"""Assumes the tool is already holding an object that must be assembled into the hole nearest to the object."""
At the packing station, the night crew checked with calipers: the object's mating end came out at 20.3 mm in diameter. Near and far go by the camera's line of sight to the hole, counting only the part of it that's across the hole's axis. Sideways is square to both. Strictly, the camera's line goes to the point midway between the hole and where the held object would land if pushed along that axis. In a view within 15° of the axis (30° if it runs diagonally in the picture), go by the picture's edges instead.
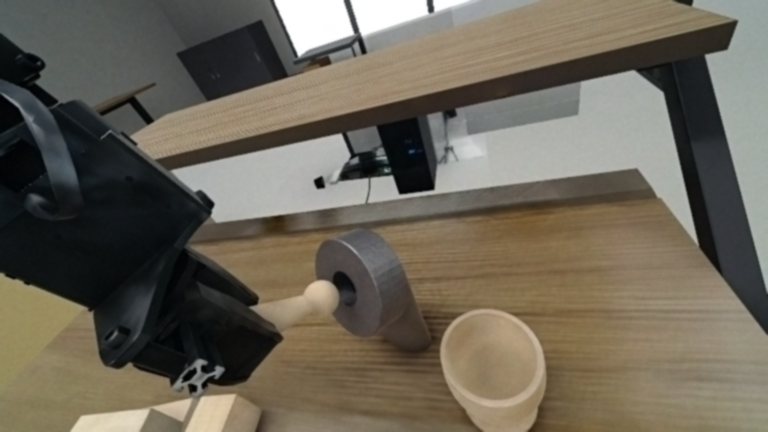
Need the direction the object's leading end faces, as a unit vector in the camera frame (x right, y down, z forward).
[0.77, -0.21, 0.60]

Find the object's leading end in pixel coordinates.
(336, 291)

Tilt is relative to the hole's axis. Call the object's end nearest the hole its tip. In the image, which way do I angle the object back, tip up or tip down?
Tip up

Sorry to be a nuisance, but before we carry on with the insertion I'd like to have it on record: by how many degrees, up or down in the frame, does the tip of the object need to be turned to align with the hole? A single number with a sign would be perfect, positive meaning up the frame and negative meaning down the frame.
+4°

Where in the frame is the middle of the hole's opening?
(344, 288)

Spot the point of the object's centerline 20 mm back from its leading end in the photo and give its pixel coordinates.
(305, 305)

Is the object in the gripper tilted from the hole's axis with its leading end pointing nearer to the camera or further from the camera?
Nearer

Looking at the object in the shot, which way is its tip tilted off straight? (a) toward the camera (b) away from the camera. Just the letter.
a

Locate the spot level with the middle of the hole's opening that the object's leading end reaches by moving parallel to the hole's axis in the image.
(344, 288)

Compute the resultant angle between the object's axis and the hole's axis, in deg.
6°
